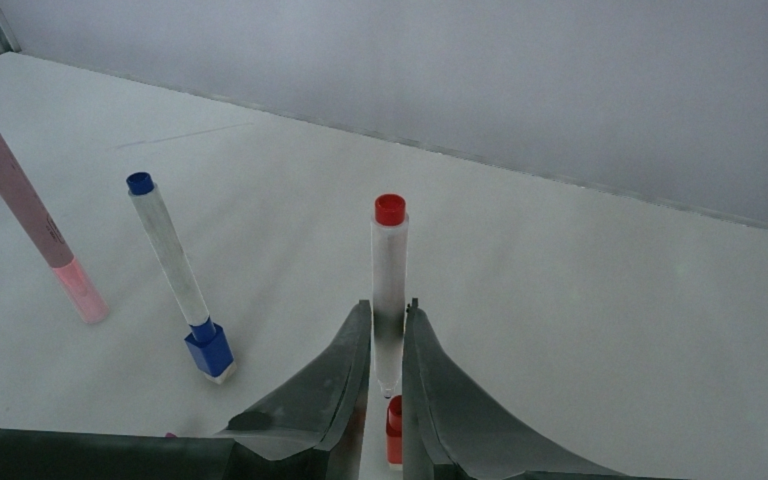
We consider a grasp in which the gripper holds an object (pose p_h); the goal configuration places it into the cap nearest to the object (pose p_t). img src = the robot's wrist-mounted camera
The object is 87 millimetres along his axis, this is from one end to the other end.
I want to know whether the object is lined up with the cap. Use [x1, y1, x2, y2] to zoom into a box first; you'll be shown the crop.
[330, 340, 430, 440]
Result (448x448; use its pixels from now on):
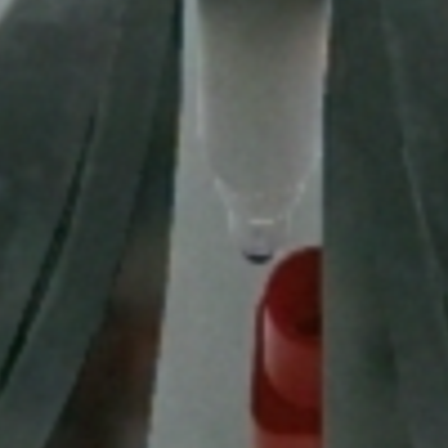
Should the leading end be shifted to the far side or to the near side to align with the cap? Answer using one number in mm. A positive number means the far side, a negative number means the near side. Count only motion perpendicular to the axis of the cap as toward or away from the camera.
-2.1
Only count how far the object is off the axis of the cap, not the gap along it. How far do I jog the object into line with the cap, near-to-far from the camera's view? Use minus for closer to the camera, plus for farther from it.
-2.1 mm
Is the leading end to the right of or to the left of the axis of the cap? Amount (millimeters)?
4.8 mm left
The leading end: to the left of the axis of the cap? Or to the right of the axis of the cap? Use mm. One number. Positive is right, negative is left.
-4.8
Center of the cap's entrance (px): [320, 294]
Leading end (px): [259, 253]
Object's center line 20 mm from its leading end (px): [261, 107]
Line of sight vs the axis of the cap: 29°
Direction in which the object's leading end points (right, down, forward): [0.00, 0.75, 0.66]
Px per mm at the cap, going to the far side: 11.5
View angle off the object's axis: 31°
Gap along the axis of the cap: 2.5 mm
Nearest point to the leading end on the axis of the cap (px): [320, 277]
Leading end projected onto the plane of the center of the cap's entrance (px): [259, 269]
